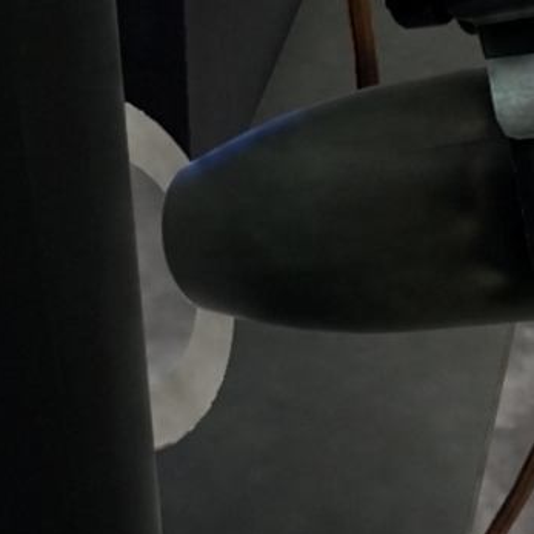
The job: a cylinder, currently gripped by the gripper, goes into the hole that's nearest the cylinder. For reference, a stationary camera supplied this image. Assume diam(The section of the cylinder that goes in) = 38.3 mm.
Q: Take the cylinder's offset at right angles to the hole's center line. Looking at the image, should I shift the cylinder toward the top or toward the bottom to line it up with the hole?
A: Shift it toward the bottom of the image.
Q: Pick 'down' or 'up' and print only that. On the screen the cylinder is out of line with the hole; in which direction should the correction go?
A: down
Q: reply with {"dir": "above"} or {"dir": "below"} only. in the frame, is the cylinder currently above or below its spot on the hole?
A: {"dir": "above"}
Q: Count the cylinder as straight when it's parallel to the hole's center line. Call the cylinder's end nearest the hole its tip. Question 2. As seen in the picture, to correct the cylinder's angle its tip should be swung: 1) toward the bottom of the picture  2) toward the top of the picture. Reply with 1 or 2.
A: 1
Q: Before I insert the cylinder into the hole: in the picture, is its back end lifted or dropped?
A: Dropped
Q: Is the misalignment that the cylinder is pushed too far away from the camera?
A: Yes
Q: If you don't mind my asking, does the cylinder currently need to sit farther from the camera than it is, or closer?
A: closer
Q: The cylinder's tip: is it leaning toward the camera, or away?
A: toward
